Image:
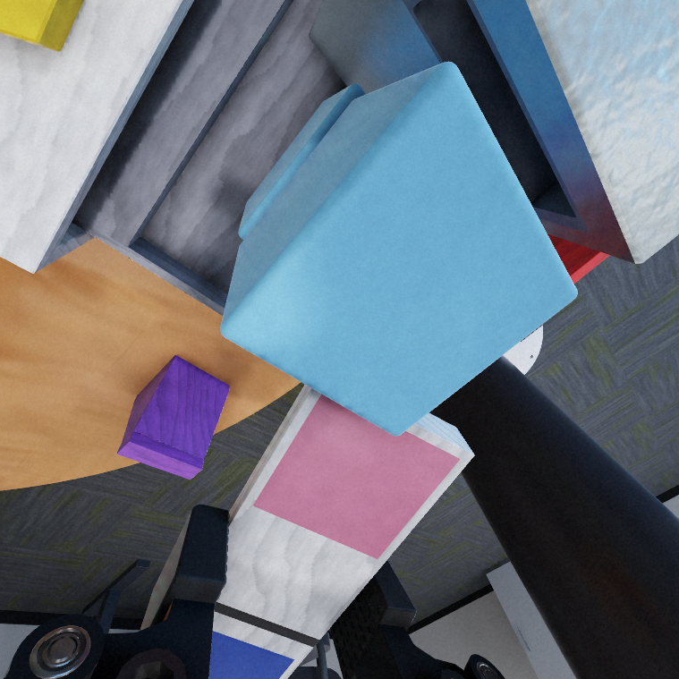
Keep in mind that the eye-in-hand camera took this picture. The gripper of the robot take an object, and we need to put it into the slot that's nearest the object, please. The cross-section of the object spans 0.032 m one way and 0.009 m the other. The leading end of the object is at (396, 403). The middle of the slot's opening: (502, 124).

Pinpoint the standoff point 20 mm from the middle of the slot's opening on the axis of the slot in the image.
(391, 244)

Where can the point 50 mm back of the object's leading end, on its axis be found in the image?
(276, 574)

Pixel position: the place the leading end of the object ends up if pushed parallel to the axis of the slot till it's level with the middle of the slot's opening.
(590, 237)

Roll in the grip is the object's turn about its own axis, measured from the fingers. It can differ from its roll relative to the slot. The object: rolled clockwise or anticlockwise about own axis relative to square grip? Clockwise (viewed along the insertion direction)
anticlockwise

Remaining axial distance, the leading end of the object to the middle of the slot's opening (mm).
39.2 mm

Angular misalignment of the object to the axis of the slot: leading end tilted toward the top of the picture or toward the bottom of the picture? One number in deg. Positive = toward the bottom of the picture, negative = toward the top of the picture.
-13

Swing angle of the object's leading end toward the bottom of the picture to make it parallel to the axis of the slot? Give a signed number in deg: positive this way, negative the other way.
13

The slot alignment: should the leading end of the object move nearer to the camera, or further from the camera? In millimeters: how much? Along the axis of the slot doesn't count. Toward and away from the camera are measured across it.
nearer, 7.6 mm

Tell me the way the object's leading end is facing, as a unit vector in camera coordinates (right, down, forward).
[0.50, -0.83, -0.26]

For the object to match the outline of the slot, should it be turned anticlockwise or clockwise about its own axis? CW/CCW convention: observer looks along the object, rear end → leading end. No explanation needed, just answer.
clockwise

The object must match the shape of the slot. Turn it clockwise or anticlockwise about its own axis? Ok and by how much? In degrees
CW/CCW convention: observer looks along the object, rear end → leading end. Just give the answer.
clockwise, 18°

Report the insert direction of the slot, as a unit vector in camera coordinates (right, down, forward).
[0.66, -0.68, -0.31]
